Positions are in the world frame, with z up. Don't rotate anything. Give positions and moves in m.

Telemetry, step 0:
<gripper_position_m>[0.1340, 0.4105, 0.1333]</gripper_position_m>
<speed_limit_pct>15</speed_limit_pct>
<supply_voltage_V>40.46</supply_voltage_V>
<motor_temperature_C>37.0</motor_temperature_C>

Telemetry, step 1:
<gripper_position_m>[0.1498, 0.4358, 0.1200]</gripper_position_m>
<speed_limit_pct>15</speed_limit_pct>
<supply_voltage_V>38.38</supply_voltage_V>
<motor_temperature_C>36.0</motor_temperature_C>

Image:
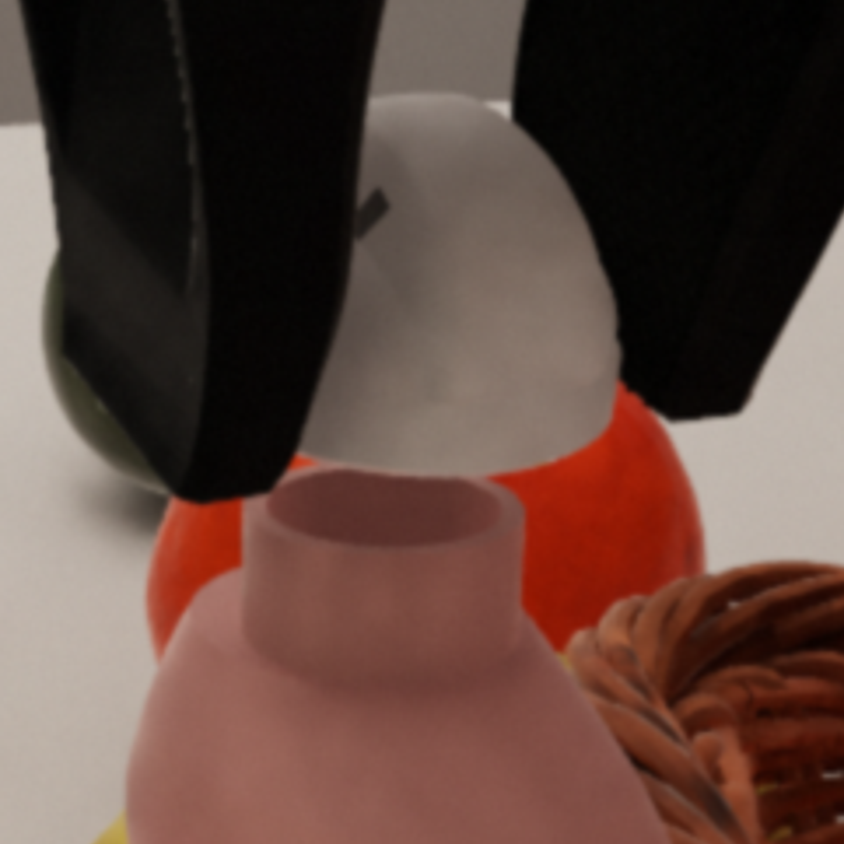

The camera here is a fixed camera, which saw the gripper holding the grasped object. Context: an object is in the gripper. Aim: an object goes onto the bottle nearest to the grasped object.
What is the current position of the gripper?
[0.1498, 0.4358, 0.1200]
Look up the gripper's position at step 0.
[0.1340, 0.4105, 0.1333]
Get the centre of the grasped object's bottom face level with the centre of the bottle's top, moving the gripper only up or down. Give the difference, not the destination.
[0.0000, 0.0000, -0.0090]
